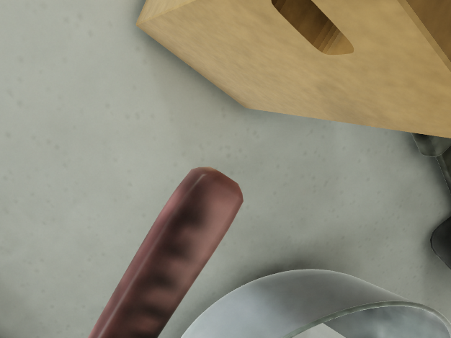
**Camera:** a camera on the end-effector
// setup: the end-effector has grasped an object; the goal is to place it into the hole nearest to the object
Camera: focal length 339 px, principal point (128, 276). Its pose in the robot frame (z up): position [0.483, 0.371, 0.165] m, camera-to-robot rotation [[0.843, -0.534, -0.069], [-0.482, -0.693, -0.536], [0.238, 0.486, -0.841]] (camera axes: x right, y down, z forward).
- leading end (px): (223, 174)
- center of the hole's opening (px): (312, 25)
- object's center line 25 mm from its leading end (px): (174, 253)
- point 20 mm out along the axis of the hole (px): (257, 117)
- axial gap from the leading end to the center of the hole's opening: 34 mm
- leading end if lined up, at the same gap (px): (223, 173)
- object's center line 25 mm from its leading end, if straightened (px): (174, 253)
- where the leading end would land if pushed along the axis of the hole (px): (306, 38)
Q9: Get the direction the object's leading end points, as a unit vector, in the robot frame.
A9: [0.85, 0.52, -0.01]
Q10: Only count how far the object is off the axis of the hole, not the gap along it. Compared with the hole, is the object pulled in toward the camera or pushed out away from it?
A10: Pushed out
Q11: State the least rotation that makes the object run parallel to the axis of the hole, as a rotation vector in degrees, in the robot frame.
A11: [0, 0, 0]
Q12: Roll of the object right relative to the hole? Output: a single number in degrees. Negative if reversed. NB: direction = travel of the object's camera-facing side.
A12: -1
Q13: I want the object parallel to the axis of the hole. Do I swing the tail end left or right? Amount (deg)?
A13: 0 degrees
